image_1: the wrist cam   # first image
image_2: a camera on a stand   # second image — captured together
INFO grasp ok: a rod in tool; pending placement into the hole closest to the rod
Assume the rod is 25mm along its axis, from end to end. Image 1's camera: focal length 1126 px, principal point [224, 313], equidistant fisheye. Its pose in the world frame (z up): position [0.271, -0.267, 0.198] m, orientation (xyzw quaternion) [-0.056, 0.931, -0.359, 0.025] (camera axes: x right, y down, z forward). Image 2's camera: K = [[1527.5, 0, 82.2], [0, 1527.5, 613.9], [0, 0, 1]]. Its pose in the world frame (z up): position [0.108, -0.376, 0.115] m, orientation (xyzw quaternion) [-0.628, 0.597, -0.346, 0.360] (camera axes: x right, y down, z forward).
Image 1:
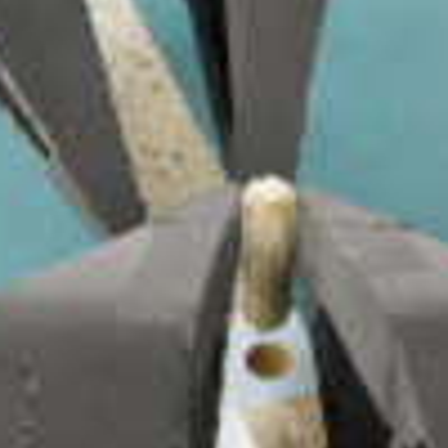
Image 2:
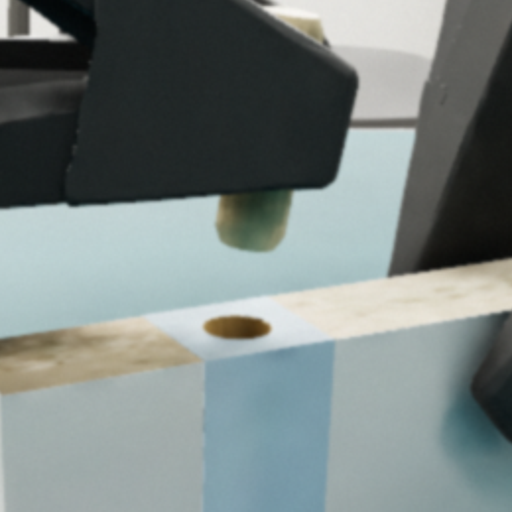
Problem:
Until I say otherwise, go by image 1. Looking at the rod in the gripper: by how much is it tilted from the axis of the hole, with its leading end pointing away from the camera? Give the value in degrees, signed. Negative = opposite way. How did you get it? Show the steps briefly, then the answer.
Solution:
If it were straight, the rod would be seen about 42° from end-on
It's seen about 49° from end-on
Its rear end leans 49 - 42 = 7° further from the camera, so its leading end points nearer to the camera
Answer: -7
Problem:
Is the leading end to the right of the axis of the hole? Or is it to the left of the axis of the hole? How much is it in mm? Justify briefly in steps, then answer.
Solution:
Leading end at [266, 318], hole at [268, 360]
Gap along the axis ≈ 9.7 mm
Pushed straight in, it lands at [264, 357]
Its miss has a component of 3.3 px to the left
Scale that way ≈ 6.03 px/mm
Offset = 3.3 / 6.03 = 0.5 mm
Answer: 0.5 mm left
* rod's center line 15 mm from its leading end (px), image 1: [268, 243]
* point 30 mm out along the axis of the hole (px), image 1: [272, 229]
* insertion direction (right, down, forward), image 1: [0.01, 0.67, 0.74]
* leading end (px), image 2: [247, 243]
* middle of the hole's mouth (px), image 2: [237, 327]
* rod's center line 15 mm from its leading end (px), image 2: [272, 107]
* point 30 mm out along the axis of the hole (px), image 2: [253, 56]
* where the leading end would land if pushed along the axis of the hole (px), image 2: [242, 325]
